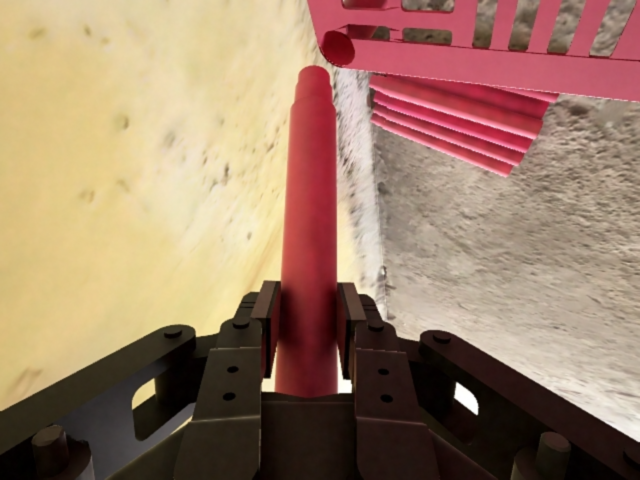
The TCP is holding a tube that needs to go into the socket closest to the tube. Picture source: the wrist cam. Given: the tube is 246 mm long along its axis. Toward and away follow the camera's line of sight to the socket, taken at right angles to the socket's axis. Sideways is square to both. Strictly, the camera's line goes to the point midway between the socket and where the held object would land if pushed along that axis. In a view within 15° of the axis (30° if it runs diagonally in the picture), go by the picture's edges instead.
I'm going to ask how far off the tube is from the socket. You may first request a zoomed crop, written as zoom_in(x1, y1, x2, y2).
zoom_in(180, 0, 370, 190)
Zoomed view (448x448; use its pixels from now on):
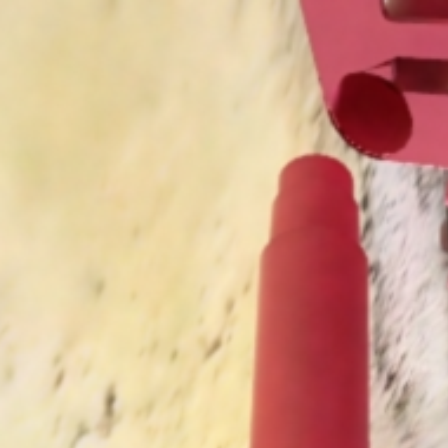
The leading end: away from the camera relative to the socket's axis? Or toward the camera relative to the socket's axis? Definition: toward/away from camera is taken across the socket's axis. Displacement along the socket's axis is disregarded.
away
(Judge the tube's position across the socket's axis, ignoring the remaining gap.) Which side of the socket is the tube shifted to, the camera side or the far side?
The far side, 7 mm.
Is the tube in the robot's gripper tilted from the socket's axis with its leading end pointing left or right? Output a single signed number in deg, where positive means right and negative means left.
-23
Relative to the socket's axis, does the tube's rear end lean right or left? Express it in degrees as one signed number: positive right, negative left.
23
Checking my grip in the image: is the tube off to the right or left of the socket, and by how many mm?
Left, 2 mm
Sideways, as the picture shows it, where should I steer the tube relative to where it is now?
Further right
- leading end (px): [316, 184]
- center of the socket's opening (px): [372, 114]
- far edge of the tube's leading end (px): [301, 211]
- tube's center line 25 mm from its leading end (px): [314, 268]
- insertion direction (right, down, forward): [0.44, -0.82, 0.37]
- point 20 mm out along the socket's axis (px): [335, 169]
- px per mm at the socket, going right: 4.3
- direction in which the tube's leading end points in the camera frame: [0.01, -0.92, 0.39]
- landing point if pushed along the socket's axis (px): [354, 127]
